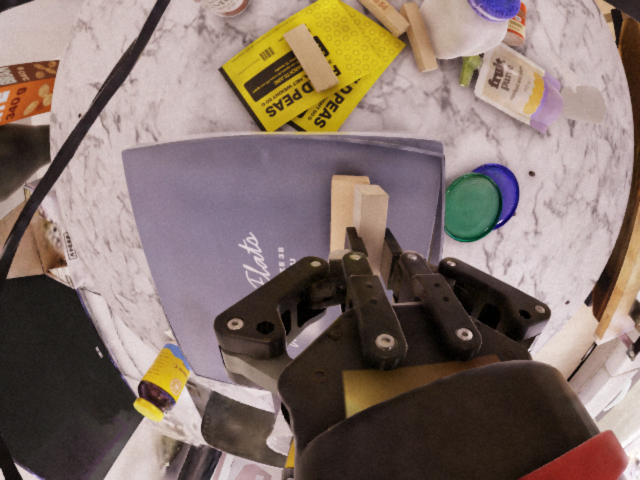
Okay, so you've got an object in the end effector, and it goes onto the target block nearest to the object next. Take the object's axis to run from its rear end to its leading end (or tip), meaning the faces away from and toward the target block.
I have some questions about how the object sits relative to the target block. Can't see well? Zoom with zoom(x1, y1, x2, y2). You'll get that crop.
zoom(250, 130, 440, 320)
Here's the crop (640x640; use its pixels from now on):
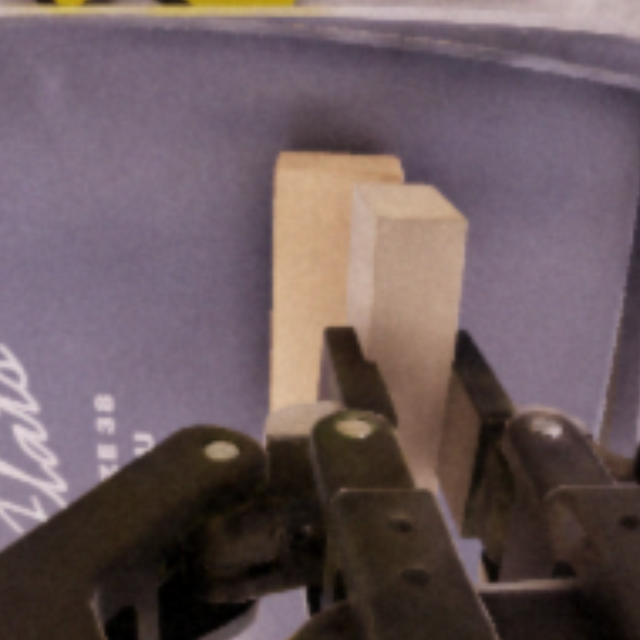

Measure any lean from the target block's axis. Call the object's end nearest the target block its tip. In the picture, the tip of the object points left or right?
left

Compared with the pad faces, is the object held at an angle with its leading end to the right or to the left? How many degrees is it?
0°

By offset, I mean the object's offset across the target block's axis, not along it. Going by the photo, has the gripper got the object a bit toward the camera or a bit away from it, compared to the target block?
A bit toward the camera, 1.5 mm.

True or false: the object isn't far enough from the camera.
True

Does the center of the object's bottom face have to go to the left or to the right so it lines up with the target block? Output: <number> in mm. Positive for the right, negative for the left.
-9.7

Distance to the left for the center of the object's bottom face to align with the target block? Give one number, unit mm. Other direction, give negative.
9.7

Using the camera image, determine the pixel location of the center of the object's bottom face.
(379, 375)

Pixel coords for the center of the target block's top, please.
(331, 344)

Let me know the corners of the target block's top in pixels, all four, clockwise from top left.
(272, 165), (405, 171), (379, 496), (266, 490)

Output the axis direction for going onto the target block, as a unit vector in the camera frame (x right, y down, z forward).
[0.11, -0.44, 0.89]

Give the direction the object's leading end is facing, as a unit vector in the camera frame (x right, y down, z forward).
[-0.03, -0.39, 0.92]

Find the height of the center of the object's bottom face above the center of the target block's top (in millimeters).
17.8

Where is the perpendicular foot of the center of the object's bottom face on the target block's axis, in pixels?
(329, 382)

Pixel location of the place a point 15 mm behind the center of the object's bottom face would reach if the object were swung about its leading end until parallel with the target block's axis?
(381, 413)

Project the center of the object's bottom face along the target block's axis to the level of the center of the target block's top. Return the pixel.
(377, 337)
